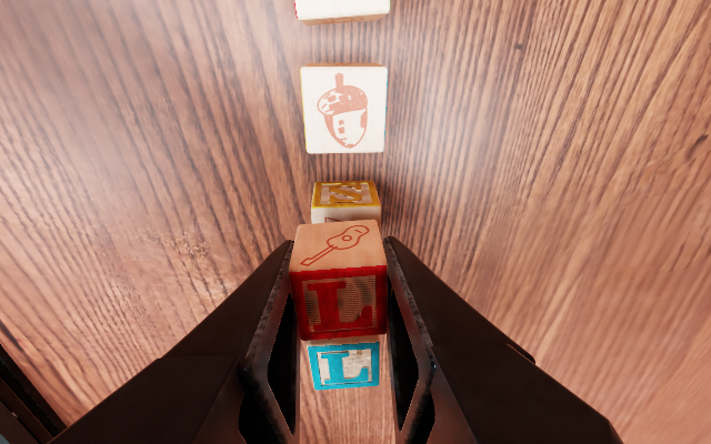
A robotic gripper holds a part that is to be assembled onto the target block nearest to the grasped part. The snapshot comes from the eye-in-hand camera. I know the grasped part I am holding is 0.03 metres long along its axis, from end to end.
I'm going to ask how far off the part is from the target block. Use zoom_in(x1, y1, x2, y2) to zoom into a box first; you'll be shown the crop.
zoom_in(250, 180, 420, 350)
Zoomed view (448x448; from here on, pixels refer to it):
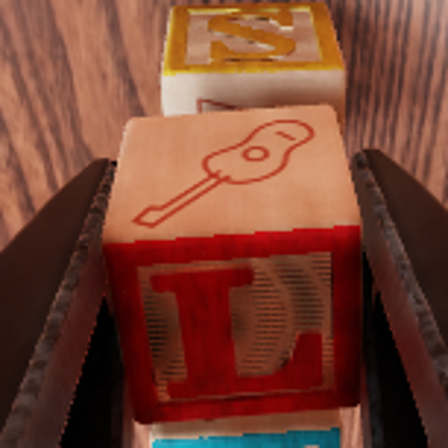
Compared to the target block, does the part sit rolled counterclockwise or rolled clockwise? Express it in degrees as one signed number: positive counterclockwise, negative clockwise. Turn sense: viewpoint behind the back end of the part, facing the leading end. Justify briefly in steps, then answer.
Across its leading end, its midline runs from [138, 201] to [335, 186]
Matched to the target block, that would run from [138, 197] to [335, 190]
So it's rolled about 3° counterclockwise
Answer: 3
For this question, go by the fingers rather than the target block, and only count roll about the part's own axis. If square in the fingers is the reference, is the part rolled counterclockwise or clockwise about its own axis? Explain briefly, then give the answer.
Across its leading end, its midline runs from [138, 201] to [335, 186]
Square in the fingers, that would run from [138, 197] to [335, 190]
So it's rolled about 2° counterclockwise
Answer: counterclockwise
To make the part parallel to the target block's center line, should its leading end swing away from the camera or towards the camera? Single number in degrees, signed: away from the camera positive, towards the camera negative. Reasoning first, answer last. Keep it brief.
Leading end at [237, 194]
20 mm back along its center line: [239, 280]
If it were straight, that would be at [239, 282]
The difference has a component of 2.0 px towards the camera
At about 5.92 px/mm, that's 2.0 / 5.92 = 0.3 mm
Its back end leans asin(0.3 / 20) = 1° that way, so its leading end points away from the camera
Answer: -1
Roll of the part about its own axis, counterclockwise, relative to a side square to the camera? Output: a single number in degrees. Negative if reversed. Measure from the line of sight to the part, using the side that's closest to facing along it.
3
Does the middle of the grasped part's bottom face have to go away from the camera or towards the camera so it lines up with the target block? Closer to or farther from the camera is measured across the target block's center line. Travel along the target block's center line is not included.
away
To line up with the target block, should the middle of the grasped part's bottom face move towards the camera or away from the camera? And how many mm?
0.9 mm away
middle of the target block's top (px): [255, 151]
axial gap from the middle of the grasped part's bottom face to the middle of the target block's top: 13.2 mm
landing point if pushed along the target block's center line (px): [236, 148]
